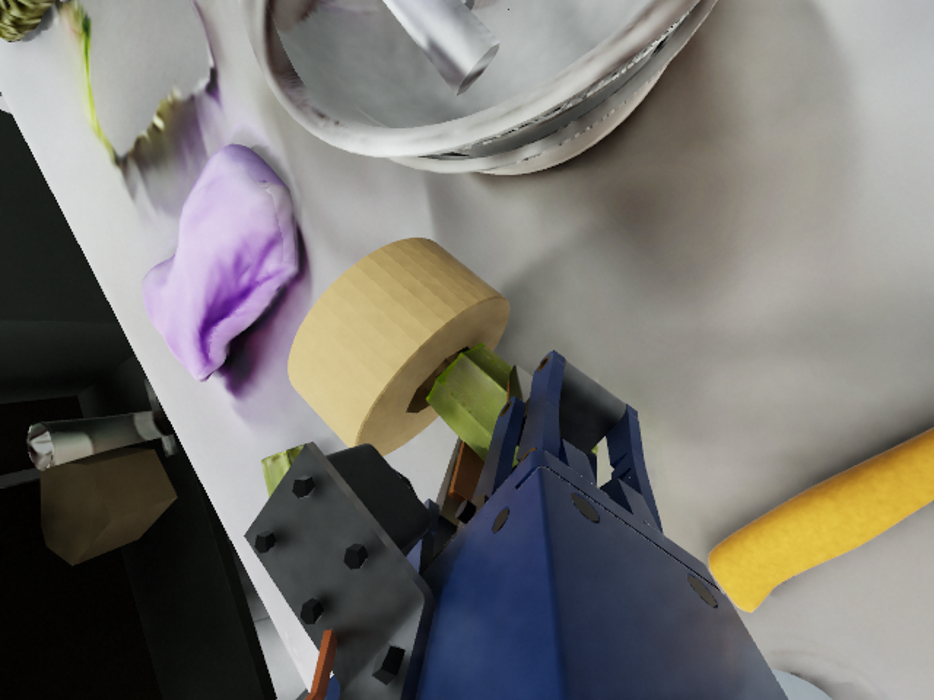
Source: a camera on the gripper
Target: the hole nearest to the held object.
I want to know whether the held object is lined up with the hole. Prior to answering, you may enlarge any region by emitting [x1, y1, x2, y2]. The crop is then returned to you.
[360, 260, 530, 430]
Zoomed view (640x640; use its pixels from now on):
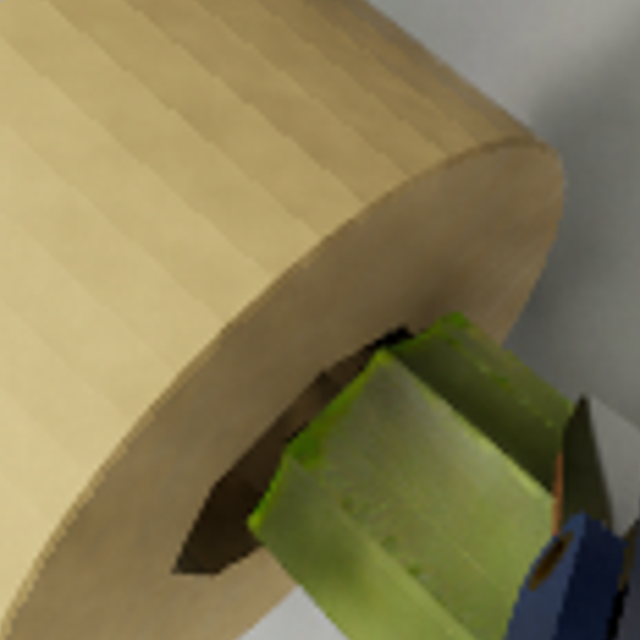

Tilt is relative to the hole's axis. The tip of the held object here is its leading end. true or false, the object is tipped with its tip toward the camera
false

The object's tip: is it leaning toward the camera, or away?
away

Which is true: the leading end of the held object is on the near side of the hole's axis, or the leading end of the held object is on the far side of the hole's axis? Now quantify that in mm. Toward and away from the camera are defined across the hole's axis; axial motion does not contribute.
Unclear from this view: somewhere between 2.0 mm to the near side and 9.0 mm to the far side. A closer look or another angle would help.

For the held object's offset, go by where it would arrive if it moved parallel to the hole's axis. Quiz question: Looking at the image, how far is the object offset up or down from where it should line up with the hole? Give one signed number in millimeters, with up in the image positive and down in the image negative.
+7.9 mm

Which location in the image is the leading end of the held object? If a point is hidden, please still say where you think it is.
[359, 426]

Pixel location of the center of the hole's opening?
[302, 459]

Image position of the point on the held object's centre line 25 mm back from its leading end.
[501, 560]

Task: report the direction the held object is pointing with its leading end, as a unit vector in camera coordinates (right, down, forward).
[-0.70, -0.64, 0.32]

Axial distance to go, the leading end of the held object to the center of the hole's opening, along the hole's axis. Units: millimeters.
1.6 mm

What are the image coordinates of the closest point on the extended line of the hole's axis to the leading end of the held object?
[312, 468]

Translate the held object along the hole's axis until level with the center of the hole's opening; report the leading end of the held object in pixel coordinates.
[350, 418]

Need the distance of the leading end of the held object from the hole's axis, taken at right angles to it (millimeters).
8.6 mm
